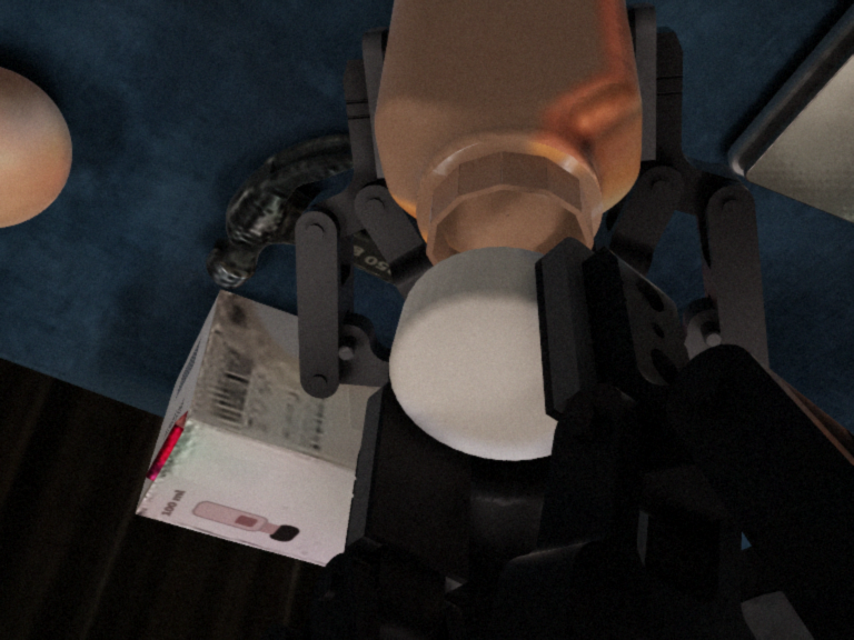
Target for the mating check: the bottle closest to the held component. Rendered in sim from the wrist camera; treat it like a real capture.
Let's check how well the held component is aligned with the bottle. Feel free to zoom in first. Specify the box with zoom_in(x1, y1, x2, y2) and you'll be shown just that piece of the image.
zoom_in(290, 30, 710, 450)
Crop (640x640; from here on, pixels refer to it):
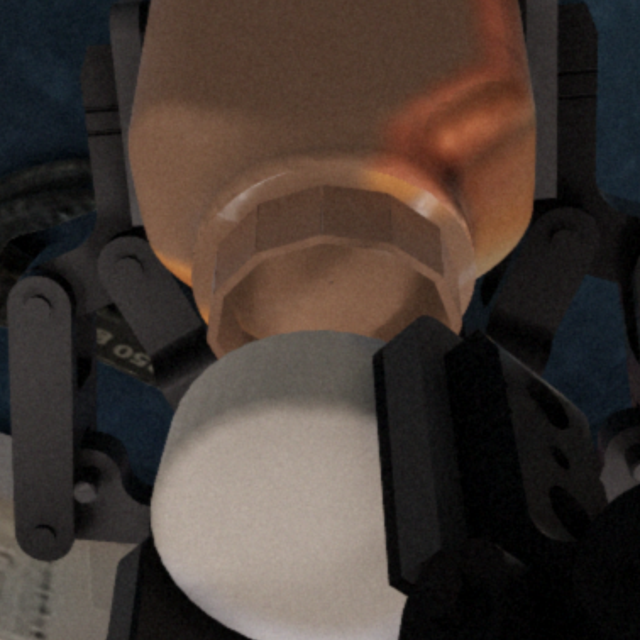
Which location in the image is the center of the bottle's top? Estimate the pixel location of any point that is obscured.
(332, 332)
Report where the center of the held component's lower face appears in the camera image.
(328, 462)
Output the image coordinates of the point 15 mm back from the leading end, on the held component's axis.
(318, 541)
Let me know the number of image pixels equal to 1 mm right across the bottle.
7.2
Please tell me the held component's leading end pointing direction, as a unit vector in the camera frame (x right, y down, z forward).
[0.15, -0.61, 0.77]
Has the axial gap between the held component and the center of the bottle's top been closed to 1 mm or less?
No
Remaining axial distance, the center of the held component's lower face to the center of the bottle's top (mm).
24.1 mm
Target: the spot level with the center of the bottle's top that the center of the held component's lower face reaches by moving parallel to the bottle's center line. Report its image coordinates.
(328, 330)
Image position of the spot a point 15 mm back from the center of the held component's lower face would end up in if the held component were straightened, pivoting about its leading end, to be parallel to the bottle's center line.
(327, 557)
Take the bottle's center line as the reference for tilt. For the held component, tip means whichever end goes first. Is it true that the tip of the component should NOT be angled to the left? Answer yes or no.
no
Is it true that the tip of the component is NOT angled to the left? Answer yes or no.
yes
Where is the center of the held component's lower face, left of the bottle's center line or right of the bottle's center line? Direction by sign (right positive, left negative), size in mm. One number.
-0.5
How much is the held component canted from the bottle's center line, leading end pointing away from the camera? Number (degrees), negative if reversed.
11
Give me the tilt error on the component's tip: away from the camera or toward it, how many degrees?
Away from the camera, 11°
